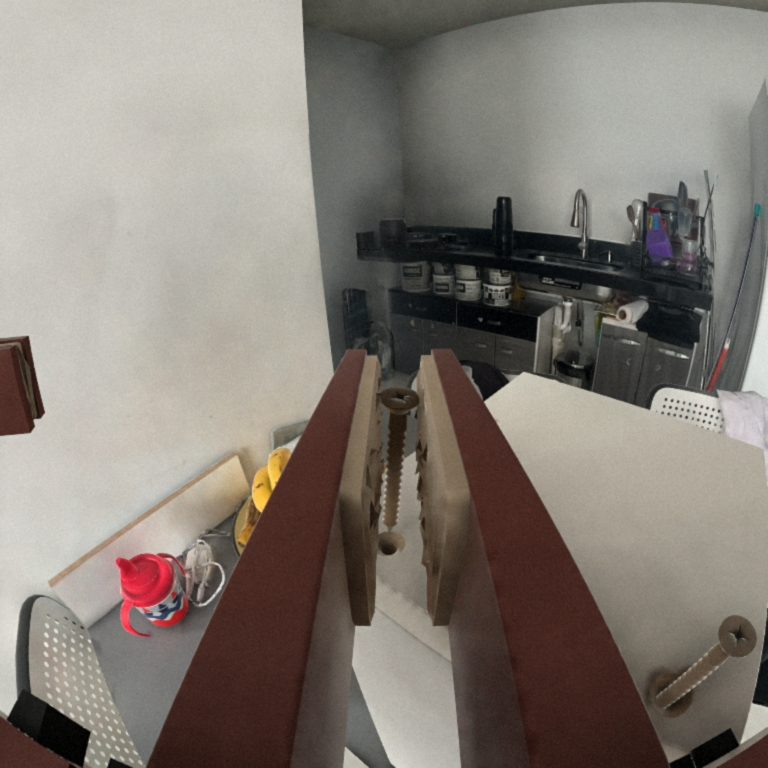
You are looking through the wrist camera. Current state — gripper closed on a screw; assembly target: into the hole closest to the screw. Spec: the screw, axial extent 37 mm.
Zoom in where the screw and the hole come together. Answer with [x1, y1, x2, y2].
[300, 440, 450, 590]
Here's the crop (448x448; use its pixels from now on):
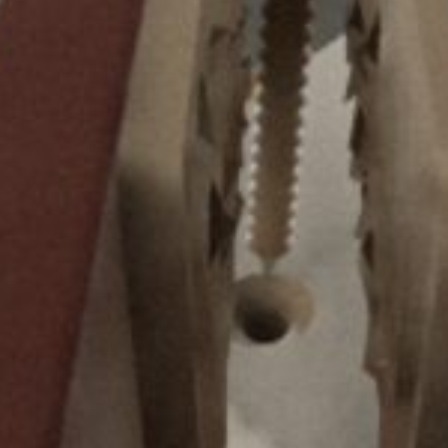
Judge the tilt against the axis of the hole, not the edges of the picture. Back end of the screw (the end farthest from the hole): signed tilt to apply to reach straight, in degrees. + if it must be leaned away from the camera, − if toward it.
2°
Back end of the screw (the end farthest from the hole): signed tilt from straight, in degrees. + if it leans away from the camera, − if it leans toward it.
-2°
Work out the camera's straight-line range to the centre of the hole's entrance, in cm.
9.1 cm
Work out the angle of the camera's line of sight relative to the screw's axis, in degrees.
40°
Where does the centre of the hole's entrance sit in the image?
[264, 309]
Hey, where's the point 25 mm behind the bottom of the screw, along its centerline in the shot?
[286, 27]
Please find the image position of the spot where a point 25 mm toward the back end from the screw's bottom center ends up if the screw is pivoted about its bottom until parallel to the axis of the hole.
[244, 21]
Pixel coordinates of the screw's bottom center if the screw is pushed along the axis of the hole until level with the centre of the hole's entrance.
[266, 291]
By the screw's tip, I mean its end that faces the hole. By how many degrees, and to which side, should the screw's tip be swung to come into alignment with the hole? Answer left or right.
6 degrees, right
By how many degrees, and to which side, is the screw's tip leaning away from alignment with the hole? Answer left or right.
6 degrees, left
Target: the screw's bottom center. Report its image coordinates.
[266, 281]
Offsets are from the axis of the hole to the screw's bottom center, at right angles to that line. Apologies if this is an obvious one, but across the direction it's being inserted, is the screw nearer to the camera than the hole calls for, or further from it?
further
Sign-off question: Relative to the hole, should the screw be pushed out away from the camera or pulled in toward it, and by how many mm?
In toward the camera, 1.8 mm
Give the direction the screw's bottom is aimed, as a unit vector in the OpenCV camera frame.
[-0.04, 0.88, 0.46]
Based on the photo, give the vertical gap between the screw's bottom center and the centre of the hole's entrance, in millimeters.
1.2 mm
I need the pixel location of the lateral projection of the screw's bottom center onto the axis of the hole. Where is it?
[263, 299]
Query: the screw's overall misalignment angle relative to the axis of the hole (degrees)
6°
